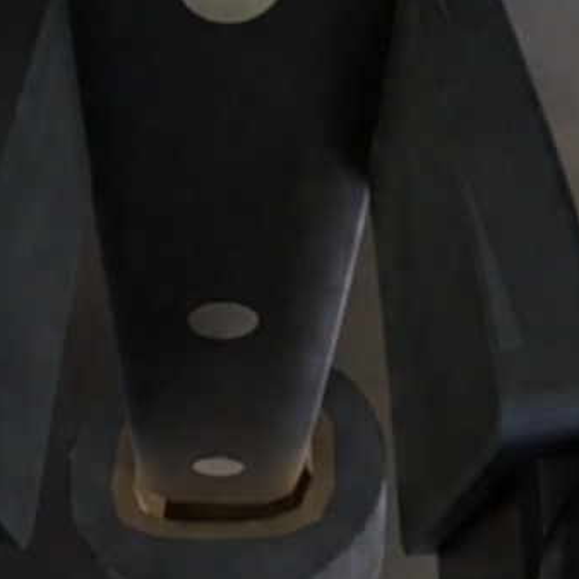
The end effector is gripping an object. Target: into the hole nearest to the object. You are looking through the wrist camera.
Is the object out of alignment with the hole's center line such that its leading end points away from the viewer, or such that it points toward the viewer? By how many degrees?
8.0° away
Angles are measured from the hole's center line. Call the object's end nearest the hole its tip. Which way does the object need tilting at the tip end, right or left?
Right
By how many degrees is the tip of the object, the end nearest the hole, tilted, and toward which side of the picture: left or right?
6.6° to the left
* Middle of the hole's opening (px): x=222, y=461
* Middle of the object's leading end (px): x=220, y=448
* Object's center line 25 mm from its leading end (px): x=221, y=381
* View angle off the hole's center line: 28.6°
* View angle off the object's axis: 22.5°
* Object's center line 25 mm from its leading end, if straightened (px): x=194, y=366
